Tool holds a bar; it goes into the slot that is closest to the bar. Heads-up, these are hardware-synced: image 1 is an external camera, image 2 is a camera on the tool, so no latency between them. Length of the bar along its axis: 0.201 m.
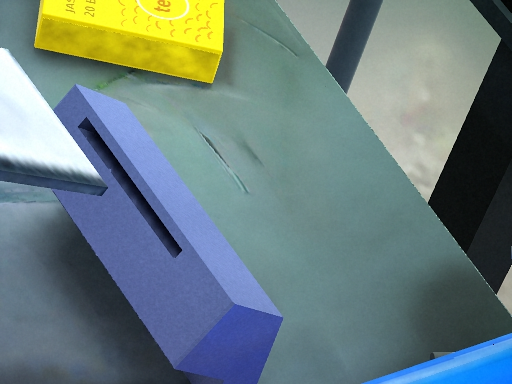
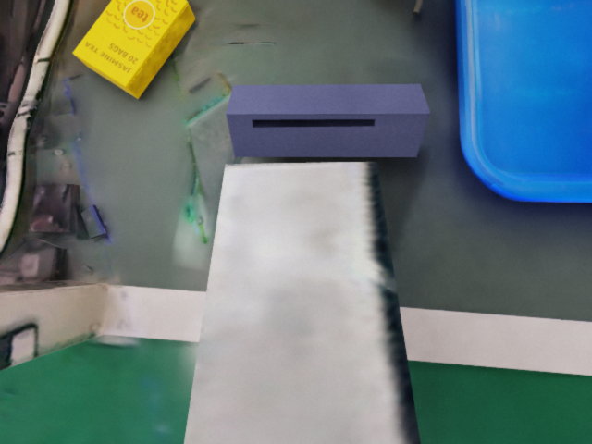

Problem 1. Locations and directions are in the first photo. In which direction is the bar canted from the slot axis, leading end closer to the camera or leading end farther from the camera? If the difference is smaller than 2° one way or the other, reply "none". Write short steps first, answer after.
If it were straight, the bar would be seen about 42° from end-on
It's seen about 45° from end-on
Its rear end leans 45 - 42 = 3° farther from the camera, so its leading end points closer to the camera
So: Closer

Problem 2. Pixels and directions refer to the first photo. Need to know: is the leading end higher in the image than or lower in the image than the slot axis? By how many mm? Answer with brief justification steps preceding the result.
Leading end at [53, 121], slot at [128, 186]
Gap along the axis ≈ 54.5 mm
Pushed straight in, it lands at [140, 153]
Its miss has a component of 35.3 px up in the image
Scale that way ≈ 2.51 px/mm
Offset = 35.3 / 2.51 = 14.1 mm
So: Higher, 14.1 mm
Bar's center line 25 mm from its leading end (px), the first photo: [5, 112]
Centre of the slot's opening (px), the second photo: [313, 123]
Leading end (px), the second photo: [300, 165]
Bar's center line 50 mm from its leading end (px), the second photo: [300, 250]
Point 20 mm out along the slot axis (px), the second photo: [313, 143]
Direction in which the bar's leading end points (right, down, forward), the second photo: [0.01, -0.84, 0.54]
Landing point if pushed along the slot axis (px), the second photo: [302, 106]

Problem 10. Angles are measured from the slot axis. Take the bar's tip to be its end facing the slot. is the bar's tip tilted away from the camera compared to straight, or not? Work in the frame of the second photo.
no

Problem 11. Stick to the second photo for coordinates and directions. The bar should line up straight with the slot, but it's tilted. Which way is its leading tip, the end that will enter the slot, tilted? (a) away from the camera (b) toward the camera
b

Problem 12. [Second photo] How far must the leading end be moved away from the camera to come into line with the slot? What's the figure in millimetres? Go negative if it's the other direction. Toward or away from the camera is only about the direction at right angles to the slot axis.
12.4
